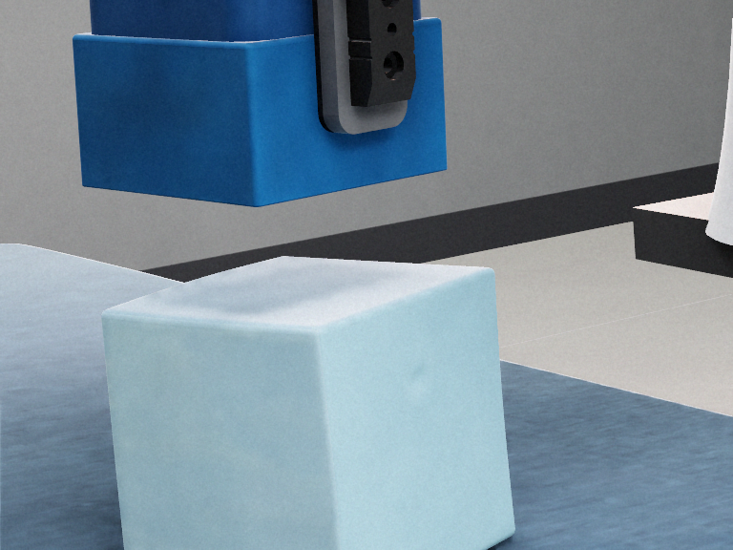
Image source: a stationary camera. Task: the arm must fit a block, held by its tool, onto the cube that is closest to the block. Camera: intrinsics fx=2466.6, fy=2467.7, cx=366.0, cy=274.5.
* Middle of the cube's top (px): [296, 285]
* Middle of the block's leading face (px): [264, 178]
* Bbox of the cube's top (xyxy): [97, 252, 491, 323]
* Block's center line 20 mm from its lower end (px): [260, 94]
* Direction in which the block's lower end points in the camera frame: [0.05, 0.98, 0.19]

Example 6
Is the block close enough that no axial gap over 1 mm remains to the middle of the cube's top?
No
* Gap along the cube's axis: 26 mm
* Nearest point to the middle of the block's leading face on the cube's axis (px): [287, 177]
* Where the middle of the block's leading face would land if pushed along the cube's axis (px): [274, 285]

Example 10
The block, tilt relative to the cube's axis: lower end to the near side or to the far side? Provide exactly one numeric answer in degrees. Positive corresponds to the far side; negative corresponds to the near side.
0

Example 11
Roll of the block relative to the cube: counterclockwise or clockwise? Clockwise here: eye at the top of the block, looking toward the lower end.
Clockwise

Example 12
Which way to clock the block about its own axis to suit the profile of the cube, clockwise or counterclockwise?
Counterclockwise

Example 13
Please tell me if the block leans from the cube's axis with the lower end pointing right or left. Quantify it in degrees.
2° left
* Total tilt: 2°
